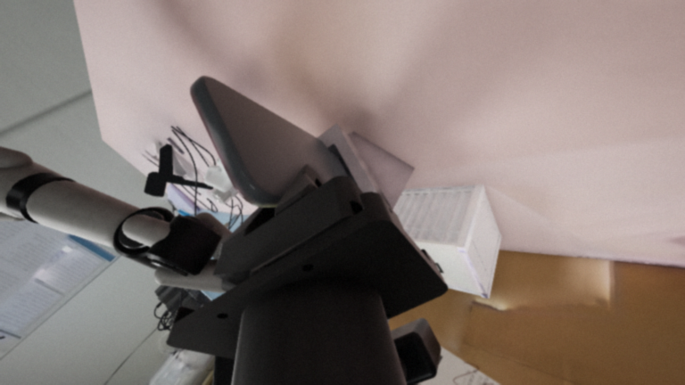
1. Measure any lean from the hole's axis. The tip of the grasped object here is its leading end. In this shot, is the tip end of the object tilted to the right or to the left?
It's tilted to the left.

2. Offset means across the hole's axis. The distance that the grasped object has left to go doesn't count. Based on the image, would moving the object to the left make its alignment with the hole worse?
Yes

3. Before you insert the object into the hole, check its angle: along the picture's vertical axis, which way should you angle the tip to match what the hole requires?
Down

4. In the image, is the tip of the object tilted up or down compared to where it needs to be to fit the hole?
up

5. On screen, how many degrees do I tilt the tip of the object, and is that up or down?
10°, down
